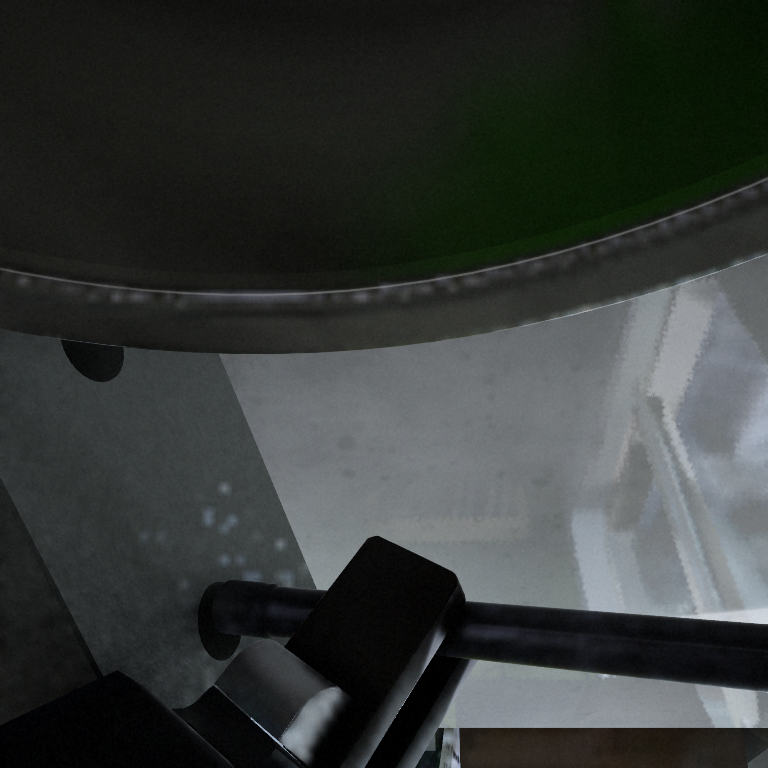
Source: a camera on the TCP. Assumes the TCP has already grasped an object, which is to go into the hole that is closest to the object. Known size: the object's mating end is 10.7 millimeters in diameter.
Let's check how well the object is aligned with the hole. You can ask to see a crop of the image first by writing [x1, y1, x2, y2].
[150, 490, 350, 690]
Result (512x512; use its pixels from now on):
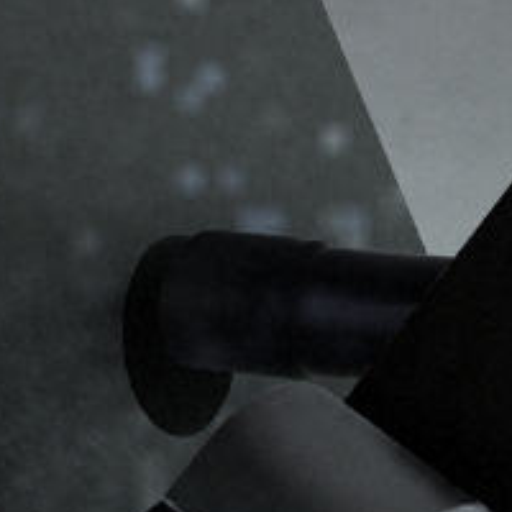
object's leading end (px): [196, 296]
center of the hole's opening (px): [182, 333]
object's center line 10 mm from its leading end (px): [300, 307]
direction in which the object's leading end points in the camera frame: [-0.93, 0.04, 0.37]
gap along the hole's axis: 3 mm
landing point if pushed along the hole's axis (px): [167, 302]

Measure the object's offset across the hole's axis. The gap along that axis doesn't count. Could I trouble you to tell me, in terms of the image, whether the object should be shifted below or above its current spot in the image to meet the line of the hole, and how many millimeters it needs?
Below, 3 mm

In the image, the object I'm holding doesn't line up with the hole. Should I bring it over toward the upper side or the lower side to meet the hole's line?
lower

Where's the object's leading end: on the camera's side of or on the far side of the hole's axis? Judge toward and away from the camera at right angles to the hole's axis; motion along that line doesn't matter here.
camera's side

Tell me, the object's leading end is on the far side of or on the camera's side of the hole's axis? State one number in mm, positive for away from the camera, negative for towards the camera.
-2

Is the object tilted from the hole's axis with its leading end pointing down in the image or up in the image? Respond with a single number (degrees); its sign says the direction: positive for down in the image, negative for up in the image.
-13

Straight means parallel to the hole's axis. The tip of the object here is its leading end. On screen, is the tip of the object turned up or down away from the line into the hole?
up
